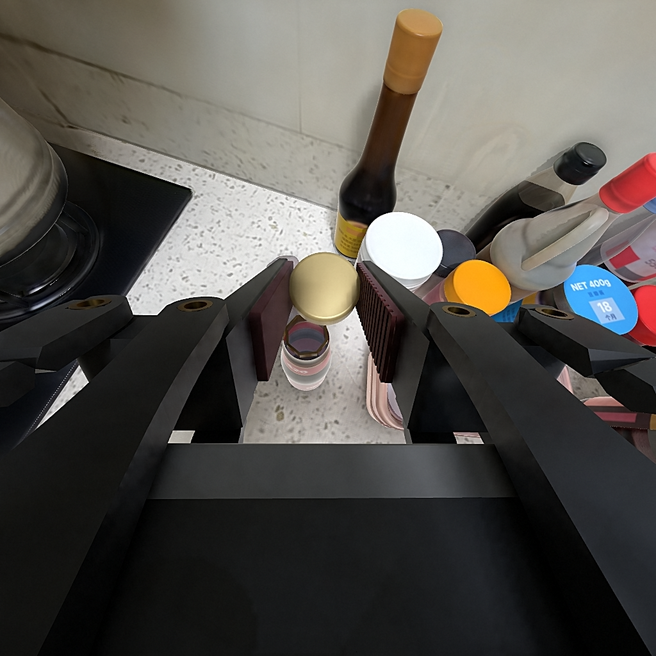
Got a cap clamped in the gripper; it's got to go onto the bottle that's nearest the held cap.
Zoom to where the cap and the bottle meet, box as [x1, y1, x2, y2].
[260, 240, 420, 400]
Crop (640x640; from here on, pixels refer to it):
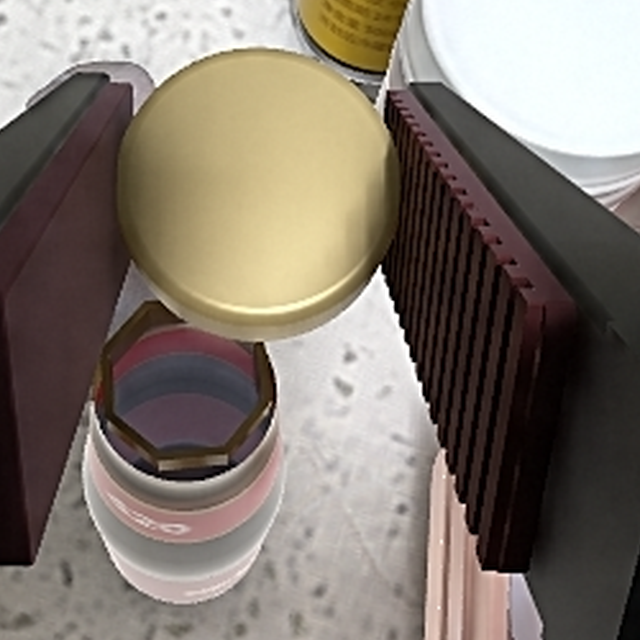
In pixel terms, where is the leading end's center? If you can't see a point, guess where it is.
(257, 211)
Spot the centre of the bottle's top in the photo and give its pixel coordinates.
(185, 376)
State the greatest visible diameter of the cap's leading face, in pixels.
265 px
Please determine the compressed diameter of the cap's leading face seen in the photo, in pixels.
255 px
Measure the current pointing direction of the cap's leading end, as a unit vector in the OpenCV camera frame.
[-0.03, 0.15, 0.99]
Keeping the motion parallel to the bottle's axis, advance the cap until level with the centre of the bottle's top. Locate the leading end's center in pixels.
(241, 308)
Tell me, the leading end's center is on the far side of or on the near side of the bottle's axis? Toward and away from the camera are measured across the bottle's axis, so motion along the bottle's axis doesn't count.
Far side
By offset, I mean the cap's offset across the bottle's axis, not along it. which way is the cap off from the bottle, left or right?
right
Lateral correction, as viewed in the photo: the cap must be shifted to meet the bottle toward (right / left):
Left
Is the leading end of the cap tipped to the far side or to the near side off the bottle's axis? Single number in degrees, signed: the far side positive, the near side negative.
9
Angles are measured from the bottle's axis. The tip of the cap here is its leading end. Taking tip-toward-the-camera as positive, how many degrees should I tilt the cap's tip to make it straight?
9 degrees
